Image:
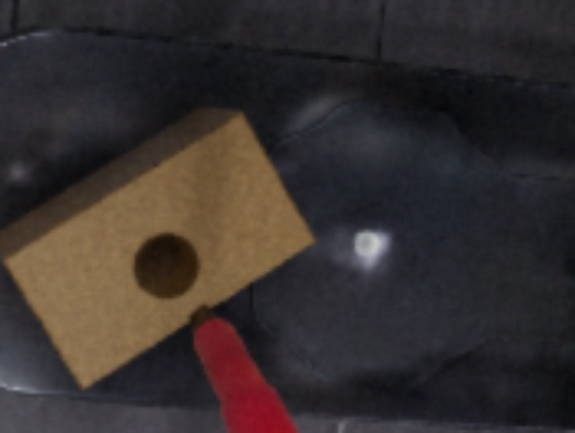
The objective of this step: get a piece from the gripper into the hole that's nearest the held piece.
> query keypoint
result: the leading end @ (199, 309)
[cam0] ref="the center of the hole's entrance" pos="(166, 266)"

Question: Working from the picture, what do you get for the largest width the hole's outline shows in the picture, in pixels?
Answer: 67
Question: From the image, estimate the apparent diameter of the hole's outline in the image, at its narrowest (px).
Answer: 64
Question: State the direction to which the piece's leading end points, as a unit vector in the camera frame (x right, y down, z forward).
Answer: [-0.12, -0.19, 0.97]
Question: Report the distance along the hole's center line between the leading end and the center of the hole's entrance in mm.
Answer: Can't tell exactly from nearly end-on: about 0 to 12 mm. A look from the side would settle it.
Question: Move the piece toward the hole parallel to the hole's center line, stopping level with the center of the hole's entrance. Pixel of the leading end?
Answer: (191, 303)
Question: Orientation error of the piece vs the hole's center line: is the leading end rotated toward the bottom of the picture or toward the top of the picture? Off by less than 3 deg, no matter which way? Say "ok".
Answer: up
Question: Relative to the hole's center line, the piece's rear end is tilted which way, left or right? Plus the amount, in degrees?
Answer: 4 deg left
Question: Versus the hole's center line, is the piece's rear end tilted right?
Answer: no
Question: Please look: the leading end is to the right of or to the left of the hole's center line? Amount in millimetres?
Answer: 4.9 mm right
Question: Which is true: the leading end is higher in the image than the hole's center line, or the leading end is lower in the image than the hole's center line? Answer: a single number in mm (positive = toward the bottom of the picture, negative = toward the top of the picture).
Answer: +7.3
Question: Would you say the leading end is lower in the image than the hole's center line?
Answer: yes
